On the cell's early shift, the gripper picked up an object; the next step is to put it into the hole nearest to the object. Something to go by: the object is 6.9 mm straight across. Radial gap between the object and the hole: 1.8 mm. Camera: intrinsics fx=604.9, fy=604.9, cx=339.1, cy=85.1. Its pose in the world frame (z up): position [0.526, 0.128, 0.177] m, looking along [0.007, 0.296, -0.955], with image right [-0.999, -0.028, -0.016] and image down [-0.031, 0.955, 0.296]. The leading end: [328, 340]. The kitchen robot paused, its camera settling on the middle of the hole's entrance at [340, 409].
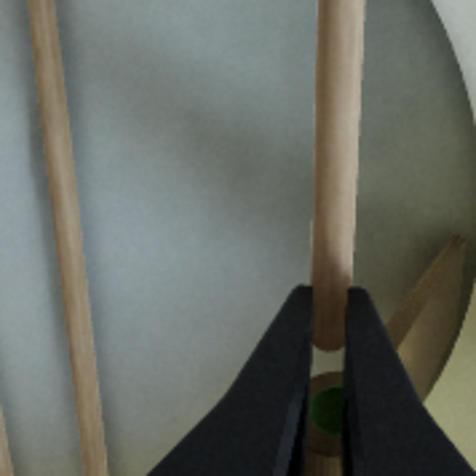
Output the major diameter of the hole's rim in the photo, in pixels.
58

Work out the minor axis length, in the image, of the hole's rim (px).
47

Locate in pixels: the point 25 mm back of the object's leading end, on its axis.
[333, 211]

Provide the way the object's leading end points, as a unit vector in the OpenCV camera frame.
[-0.03, 0.95, 0.30]

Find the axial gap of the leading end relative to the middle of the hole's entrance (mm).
15.1

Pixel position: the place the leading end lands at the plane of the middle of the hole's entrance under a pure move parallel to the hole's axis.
[327, 409]

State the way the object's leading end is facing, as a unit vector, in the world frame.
[0.01, 1.00, 0.00]

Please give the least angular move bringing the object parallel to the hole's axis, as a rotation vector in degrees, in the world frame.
[0, 0, 0]

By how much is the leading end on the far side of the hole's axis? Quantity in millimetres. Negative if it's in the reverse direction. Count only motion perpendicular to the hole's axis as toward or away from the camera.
-0.1

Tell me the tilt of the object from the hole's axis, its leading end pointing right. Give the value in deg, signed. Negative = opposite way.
0

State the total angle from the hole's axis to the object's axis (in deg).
0
